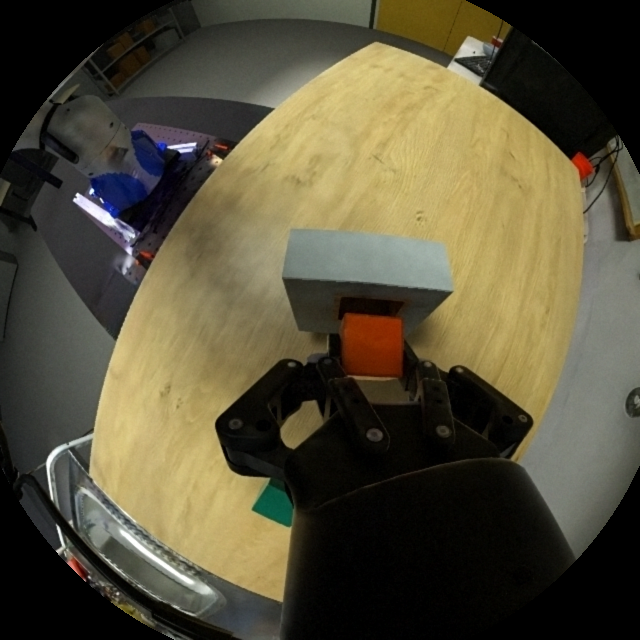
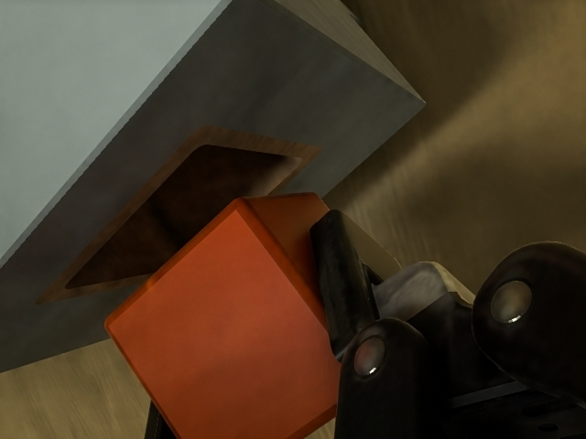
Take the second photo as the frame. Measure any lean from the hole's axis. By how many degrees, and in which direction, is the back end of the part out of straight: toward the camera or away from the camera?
4°, away from the camera
